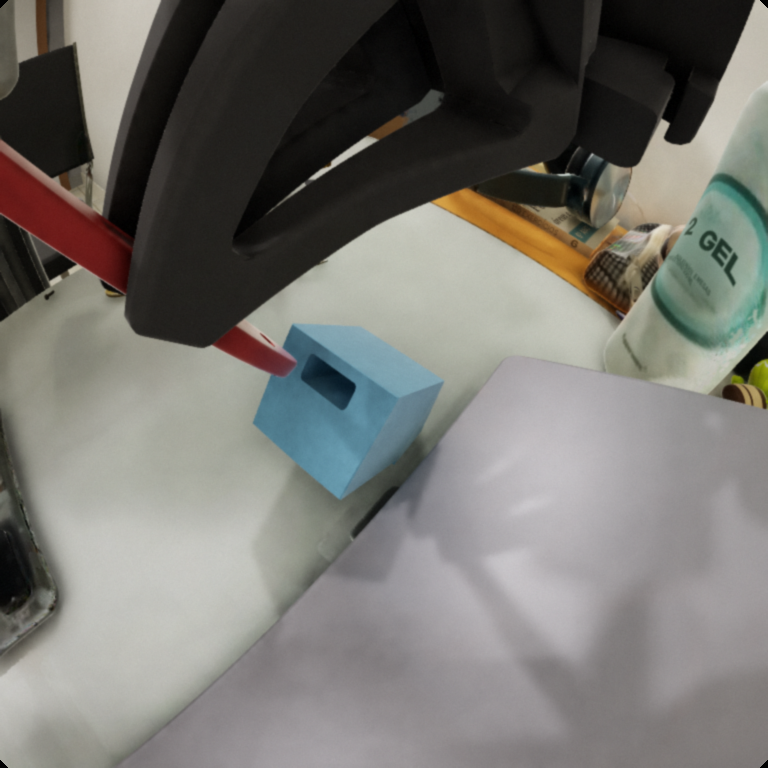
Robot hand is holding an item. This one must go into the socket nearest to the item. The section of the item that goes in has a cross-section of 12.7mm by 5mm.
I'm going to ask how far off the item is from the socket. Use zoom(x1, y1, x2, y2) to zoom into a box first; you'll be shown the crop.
zoom(190, 320, 440, 570)
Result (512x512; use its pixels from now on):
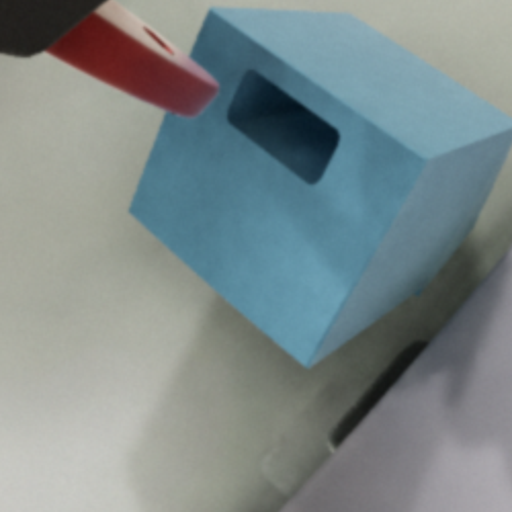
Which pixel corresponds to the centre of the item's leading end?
[203, 96]
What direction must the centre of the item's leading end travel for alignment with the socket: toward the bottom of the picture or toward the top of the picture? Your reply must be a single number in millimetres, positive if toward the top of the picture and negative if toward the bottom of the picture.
-4.8
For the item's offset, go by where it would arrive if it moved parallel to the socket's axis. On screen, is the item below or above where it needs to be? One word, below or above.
above
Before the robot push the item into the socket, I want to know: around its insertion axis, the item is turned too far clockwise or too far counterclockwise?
Too far clockwise
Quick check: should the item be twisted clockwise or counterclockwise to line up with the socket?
counterclockwise
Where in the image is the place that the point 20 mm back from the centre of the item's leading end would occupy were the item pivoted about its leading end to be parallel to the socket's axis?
[75, 112]
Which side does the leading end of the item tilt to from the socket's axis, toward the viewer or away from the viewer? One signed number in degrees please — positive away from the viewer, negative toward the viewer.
16
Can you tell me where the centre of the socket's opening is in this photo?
[280, 126]
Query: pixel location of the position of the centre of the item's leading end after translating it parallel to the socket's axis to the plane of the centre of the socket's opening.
[233, 93]
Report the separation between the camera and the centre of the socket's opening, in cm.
9.1 cm
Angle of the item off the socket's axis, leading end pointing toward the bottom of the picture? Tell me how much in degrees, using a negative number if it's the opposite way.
18
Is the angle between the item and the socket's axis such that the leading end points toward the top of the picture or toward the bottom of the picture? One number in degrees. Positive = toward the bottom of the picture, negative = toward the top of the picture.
18
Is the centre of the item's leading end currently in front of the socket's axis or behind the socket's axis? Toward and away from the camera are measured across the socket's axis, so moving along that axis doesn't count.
behind
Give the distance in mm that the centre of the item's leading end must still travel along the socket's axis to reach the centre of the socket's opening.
5.7 mm
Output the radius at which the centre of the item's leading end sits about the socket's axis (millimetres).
8.0 mm
